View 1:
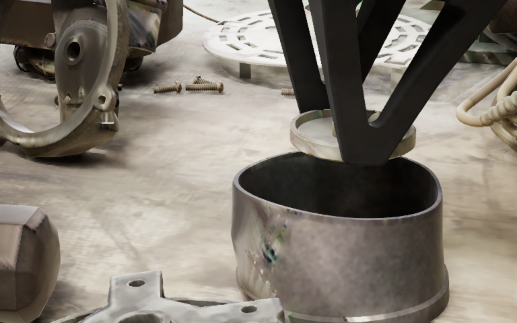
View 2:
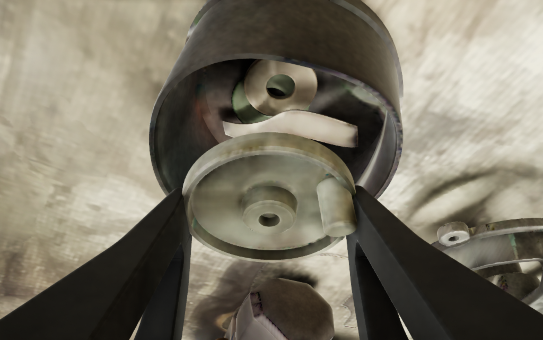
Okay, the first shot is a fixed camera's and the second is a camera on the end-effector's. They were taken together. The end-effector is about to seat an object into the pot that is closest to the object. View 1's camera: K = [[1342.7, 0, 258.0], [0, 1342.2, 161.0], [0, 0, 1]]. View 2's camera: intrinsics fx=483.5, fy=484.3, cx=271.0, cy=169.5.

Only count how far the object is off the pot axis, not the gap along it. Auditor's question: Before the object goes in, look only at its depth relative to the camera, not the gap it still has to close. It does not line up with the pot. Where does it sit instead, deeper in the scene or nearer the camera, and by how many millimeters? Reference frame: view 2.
Nearer the camera, 2.9 mm

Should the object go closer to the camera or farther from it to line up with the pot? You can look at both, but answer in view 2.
Farther

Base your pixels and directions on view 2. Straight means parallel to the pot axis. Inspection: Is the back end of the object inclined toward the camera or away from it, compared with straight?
The back end is inclined 2° away from the camera.

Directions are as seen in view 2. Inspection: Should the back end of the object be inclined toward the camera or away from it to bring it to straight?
The back end should be inclined 2° toward the camera.

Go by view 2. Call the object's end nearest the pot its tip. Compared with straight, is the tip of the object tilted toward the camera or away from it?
The tip is tilted 2° toward the camera.
